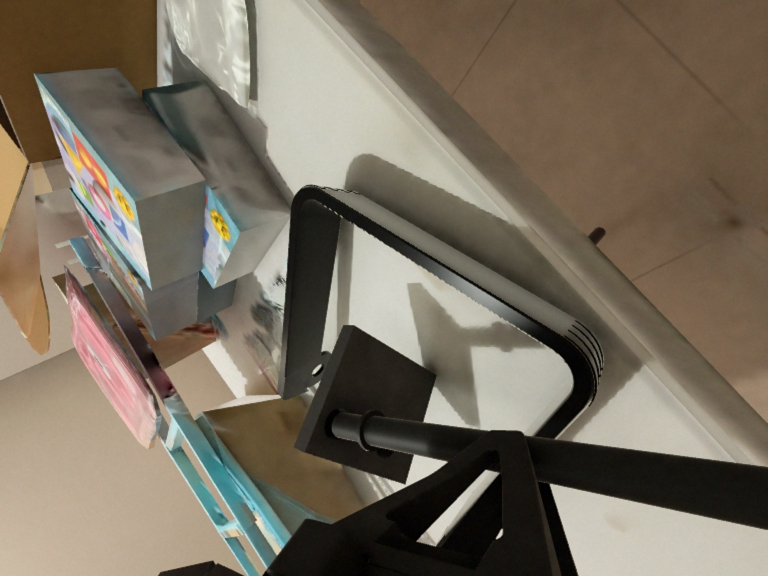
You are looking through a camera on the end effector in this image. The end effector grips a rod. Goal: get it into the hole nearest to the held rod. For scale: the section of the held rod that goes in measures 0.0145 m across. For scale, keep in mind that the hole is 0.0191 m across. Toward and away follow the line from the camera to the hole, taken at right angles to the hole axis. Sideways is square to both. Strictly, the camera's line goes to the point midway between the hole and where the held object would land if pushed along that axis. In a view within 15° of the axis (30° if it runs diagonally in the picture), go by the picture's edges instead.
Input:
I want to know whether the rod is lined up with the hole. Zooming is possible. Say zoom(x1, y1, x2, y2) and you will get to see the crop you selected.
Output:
zoom(280, 360, 400, 480)
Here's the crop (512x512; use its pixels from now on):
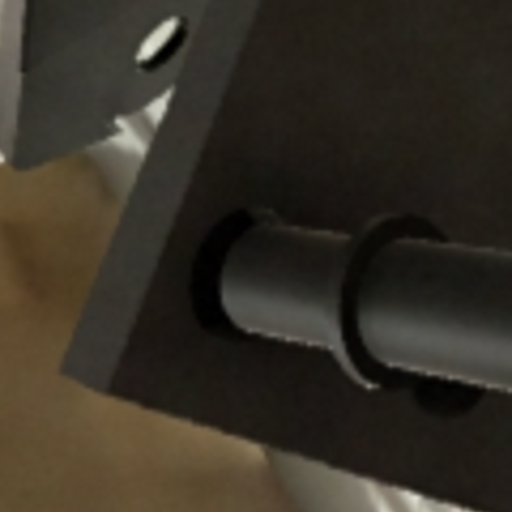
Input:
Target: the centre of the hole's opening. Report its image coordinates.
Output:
(246, 275)
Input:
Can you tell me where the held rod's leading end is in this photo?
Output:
(261, 277)
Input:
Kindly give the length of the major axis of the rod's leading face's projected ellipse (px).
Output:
109 px
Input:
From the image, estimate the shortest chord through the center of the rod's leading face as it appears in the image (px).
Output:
79 px
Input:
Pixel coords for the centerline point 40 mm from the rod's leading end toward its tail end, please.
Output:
(458, 310)
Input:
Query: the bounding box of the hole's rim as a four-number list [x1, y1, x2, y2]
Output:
[189, 207, 299, 343]
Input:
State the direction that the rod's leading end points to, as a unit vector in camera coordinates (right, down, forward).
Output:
[-0.70, 0.15, 0.70]
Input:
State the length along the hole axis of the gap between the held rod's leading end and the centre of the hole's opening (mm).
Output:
5.8 mm
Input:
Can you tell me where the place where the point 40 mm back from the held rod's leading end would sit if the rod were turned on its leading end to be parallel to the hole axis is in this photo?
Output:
(444, 340)
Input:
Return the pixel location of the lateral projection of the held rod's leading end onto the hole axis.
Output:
(268, 283)
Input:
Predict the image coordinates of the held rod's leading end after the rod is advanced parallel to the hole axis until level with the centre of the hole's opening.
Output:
(239, 269)
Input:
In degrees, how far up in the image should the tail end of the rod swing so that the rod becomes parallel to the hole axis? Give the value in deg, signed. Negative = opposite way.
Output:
-5.4
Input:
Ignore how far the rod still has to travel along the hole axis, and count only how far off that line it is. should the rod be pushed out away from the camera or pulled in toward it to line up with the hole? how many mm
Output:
pushed out away from the camera, 1.5 mm
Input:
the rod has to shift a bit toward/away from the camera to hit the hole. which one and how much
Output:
away, 1.5 mm
